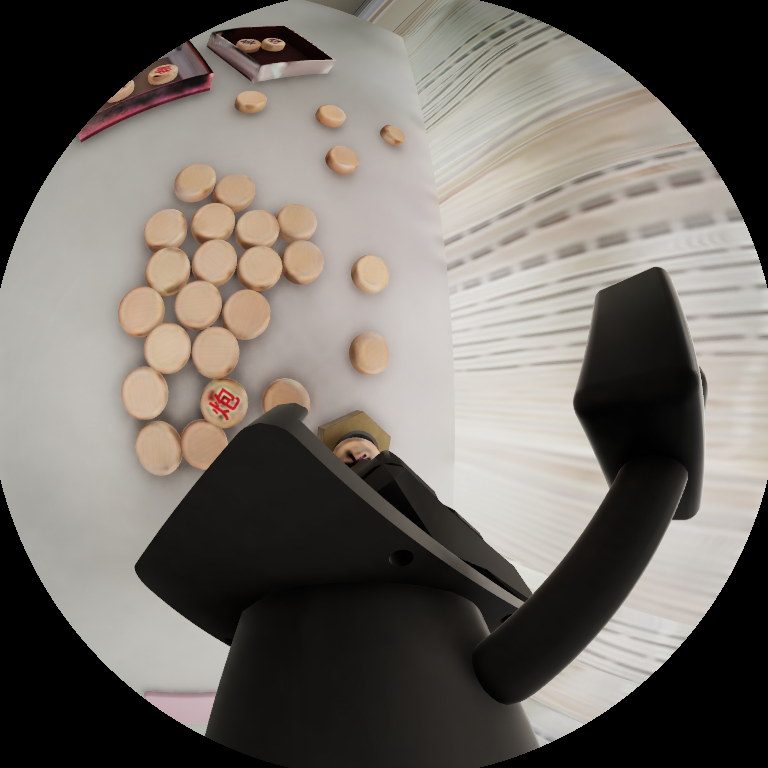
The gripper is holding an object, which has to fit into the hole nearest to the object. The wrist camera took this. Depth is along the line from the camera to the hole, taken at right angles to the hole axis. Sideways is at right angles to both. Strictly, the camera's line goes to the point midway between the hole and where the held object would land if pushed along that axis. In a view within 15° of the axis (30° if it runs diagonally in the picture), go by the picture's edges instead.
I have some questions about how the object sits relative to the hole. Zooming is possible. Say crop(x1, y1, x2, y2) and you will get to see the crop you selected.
crop(290, 400, 390, 500)
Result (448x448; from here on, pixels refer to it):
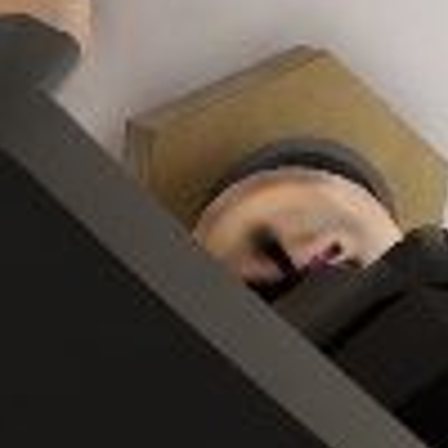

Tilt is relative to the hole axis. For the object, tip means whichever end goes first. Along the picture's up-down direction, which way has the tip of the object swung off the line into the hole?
Upward

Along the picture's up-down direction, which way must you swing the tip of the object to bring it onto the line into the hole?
Downward

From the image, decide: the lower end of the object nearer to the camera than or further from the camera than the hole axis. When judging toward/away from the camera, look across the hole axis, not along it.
nearer

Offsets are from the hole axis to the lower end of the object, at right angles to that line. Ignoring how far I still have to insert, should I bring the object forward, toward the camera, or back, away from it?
I should bring it back.

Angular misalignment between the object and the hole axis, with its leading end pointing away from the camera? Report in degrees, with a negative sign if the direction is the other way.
16

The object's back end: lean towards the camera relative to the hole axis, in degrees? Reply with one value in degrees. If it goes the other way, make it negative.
16
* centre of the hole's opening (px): (298, 249)
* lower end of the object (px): (288, 265)
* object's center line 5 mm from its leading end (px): (296, 274)
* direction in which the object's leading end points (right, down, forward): [-0.29, 0.03, 0.96]
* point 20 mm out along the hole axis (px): (375, 282)
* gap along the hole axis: 10 mm
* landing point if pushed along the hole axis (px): (252, 248)
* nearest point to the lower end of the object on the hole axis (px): (336, 265)
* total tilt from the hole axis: 17°
